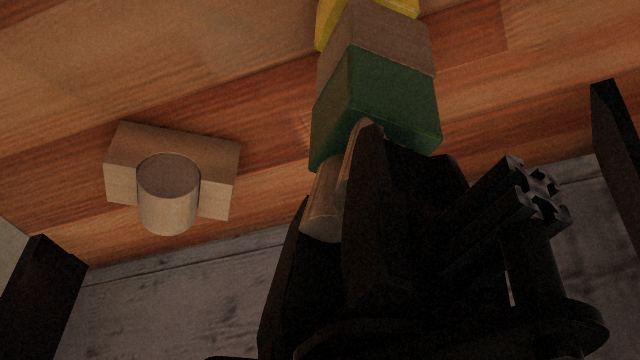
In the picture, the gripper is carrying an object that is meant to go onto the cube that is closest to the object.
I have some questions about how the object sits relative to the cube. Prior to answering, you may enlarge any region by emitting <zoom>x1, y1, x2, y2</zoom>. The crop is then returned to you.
<zoom>270, 0, 520, 250</zoom>
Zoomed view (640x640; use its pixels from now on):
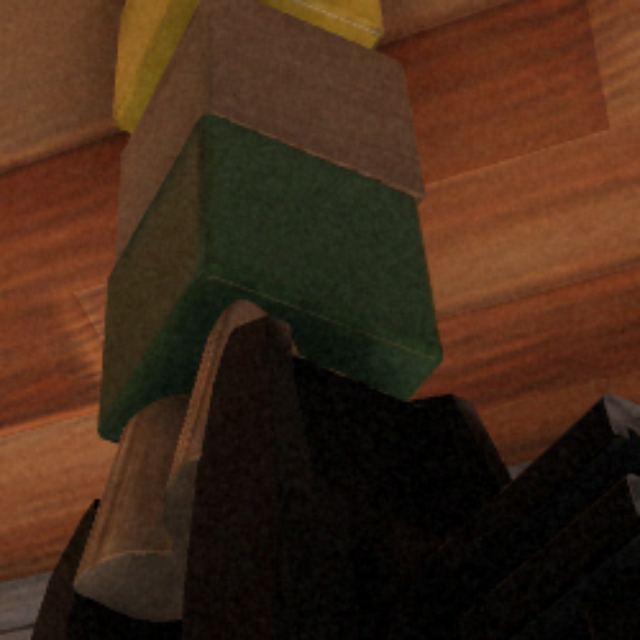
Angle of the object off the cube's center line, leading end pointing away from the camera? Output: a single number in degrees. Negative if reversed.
7
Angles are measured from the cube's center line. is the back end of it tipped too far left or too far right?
left
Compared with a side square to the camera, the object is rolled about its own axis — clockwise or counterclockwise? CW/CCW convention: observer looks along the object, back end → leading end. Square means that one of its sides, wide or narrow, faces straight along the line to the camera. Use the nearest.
clockwise
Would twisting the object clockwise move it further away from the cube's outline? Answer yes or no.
Yes
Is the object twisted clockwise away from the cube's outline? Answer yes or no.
Yes
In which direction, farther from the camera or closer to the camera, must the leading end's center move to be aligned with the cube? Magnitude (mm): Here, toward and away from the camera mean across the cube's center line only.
0.4 mm farther
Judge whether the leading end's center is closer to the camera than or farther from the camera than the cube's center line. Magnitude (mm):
0.4 mm closer
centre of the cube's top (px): (264, 402)
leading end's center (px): (267, 423)
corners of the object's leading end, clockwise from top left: (238, 291), (429, 413), (292, 537), (116, 432)
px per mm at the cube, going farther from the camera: 6.3
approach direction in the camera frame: [0.04, -0.75, 0.66]
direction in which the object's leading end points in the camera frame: [0.21, -0.66, 0.72]
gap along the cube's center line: 3.6 mm
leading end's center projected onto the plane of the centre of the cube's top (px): (266, 399)
